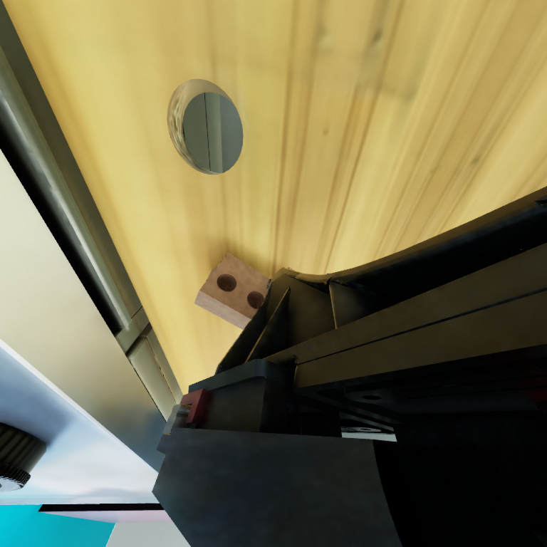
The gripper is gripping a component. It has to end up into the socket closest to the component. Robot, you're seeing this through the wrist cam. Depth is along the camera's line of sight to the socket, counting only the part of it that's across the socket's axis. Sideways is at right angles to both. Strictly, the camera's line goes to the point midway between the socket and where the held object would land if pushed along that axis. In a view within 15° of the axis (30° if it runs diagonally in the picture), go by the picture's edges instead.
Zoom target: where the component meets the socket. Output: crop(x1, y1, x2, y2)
crop(210, 240, 310, 340)
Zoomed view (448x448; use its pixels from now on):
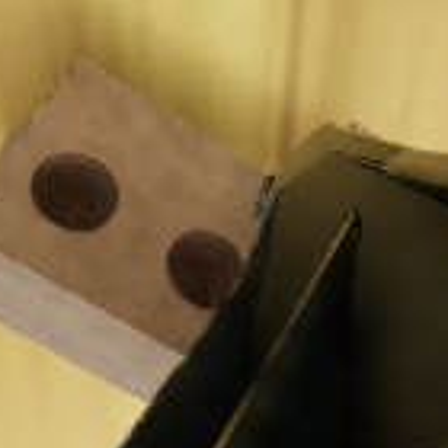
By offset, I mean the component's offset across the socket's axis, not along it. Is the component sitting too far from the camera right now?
Yes
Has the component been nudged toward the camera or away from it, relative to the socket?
Away from it
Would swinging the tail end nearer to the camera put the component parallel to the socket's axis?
Yes
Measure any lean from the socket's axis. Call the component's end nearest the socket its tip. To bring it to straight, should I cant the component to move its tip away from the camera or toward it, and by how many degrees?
Tip away from the camera, 15°
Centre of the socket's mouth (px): (207, 268)
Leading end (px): (260, 223)
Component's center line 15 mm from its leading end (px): (313, 173)
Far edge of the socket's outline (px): (233, 244)
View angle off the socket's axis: 33°
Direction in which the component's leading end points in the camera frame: [-0.61, 0.60, 0.52]
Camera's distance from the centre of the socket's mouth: 14.5 cm
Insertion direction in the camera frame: [-0.48, 0.49, 0.73]
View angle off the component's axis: 53°
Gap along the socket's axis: 14.2 mm
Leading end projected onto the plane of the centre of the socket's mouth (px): (226, 255)
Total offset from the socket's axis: 5.1 mm
